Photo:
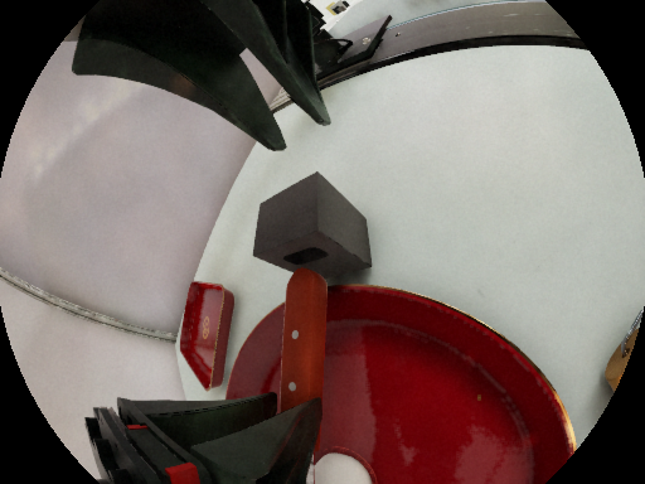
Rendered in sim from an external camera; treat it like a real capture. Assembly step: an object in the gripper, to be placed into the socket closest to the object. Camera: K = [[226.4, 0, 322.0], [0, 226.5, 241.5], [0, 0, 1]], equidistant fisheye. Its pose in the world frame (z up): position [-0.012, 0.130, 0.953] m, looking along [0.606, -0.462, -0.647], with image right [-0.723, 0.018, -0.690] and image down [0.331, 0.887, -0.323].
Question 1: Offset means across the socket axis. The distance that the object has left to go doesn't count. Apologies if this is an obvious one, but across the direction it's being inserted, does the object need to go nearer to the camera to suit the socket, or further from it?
nearer

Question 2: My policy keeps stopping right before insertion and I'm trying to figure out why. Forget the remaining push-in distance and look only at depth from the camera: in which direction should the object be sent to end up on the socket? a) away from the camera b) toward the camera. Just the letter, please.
b

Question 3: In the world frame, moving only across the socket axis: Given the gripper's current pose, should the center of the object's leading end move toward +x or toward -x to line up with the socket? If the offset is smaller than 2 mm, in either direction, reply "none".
-x

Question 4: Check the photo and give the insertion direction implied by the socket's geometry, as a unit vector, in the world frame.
[0.00, -1.00, 0.00]

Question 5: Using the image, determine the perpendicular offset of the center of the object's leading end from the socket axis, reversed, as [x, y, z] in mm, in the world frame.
[-4.9, 0.0, 6.6]

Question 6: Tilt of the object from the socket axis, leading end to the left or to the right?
Right

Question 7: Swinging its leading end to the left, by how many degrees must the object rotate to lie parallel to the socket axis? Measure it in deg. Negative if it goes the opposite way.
3

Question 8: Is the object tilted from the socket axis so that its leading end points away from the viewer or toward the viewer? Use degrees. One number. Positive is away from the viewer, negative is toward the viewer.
4

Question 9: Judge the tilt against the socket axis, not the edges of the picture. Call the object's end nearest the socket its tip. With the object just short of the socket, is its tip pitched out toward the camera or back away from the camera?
Back away from the camera
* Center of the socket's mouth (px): (305, 256)
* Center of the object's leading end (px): (307, 271)
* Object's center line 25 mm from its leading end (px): (305, 308)
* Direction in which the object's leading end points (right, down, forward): [0.03, -0.85, 0.53]
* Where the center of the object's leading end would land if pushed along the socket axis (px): (307, 261)
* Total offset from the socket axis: 8 mm
